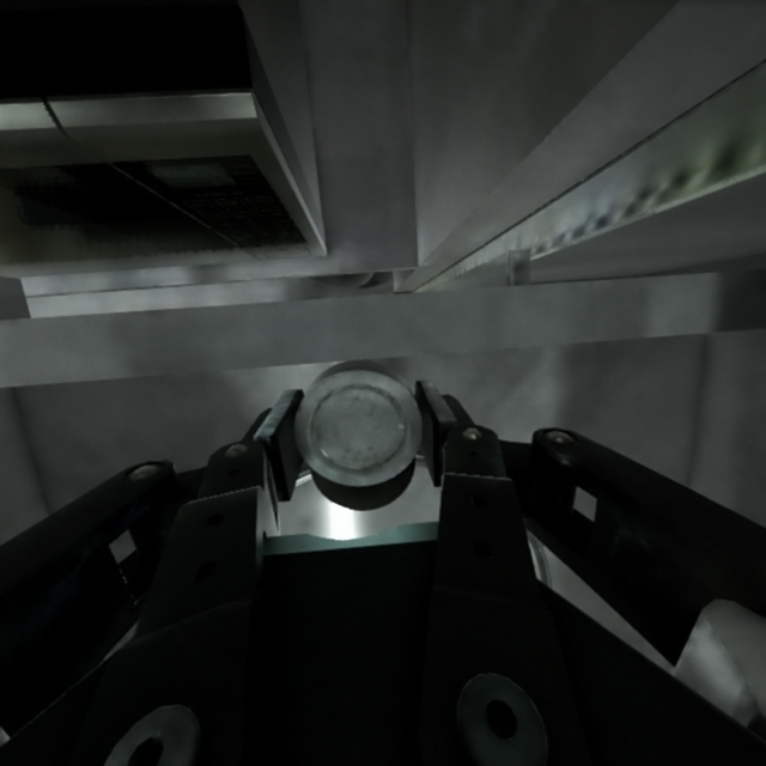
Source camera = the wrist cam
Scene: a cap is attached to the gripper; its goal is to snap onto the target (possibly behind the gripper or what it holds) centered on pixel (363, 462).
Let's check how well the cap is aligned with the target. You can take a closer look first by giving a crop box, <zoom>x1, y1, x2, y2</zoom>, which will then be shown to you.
<zoom>190, 240, 510, 560</zoom>
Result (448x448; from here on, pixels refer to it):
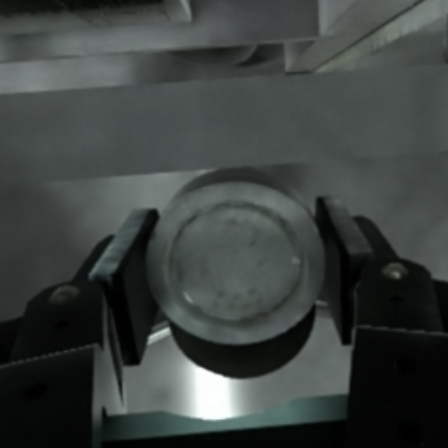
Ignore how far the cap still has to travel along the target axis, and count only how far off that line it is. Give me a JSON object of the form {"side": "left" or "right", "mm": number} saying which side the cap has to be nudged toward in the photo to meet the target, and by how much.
{"side": "right", "mm": 1}
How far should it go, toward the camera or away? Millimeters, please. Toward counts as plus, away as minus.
-20 mm
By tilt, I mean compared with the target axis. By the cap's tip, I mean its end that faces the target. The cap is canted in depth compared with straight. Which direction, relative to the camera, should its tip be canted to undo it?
Away from the camera
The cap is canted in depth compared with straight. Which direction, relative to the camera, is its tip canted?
Toward the camera
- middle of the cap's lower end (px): (238, 245)
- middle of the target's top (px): (242, 311)
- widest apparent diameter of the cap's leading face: 161 px
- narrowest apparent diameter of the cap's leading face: 146 px
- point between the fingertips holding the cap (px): (238, 232)
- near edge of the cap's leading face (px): (237, 167)
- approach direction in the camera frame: [-0.07, -0.18, 0.98]
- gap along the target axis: 5 mm
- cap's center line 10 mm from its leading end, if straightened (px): (238, 257)
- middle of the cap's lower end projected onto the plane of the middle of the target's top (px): (238, 239)
